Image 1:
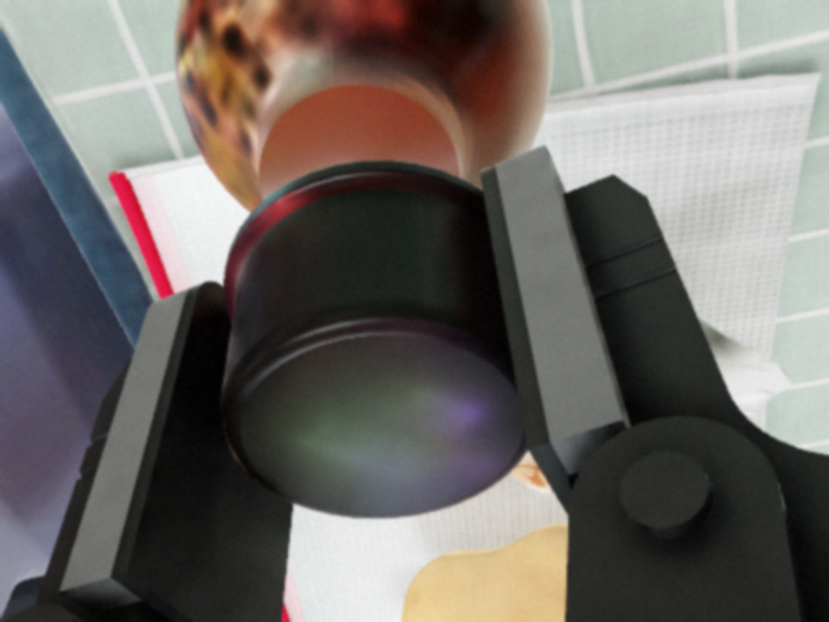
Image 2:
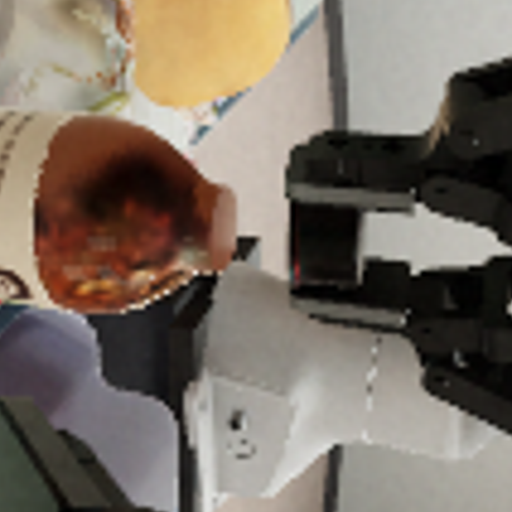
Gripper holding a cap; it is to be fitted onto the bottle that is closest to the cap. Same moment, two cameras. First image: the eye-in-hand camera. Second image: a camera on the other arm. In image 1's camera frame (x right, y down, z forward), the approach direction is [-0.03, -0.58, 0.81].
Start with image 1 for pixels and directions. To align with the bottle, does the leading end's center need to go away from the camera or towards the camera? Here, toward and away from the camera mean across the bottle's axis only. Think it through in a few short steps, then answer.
Image 1: leading end at [378, 287], bottle at [359, 181]
Image 2: leading end at [295, 228], bottle at [224, 229]
Let g be the gap along the axis, d the offset away from image 1's camera, and s the offset to the right in image 1
s ≈ 2.6 mm
In image 1 it looks 11.4 mm out along the axis: 0.46 g + 0.89 d - 0.02 s = 11.4
In image 2 it looks 21.3 mm out along the axis: 0.95 g + 0.31 d - 0.05 s = 21.3
Solving: g = 22.1 mm, d = 1.5 mm
Final answer: towards
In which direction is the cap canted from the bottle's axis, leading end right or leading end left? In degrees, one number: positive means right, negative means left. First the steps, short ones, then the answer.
Leading end at [378, 287]
20 mm back along its center line: [383, 427]
If it were straight, that would be at [377, 408]
The difference has a component of 7.0 px right
At about 10.75 px/mm, that's 7.0 / 10.75 = 0.7 mm
Its back end leans asin(0.7 / 20) = 2° that way, so its leading end points left
Final answer: -2
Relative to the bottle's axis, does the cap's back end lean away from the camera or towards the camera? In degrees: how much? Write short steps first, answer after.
If it were straight, the cap would be seen about 34° from end-on
It's seen about 41° from end-on
Its back end leans 41 - 34 = 7° away from the camera, so its leading end points towards the camera
Final answer: away, 7°
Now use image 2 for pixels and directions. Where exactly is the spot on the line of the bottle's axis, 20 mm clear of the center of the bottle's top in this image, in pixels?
[286, 237]
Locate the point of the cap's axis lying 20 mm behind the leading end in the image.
[360, 233]
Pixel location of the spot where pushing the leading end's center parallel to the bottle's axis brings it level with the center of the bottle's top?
[227, 220]
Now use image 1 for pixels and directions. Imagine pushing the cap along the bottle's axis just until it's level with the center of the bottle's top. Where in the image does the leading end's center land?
[379, 193]
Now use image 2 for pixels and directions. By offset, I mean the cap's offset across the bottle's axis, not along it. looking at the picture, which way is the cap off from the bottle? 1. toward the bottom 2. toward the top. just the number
2
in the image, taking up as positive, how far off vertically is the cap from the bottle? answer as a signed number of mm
+2.9 mm
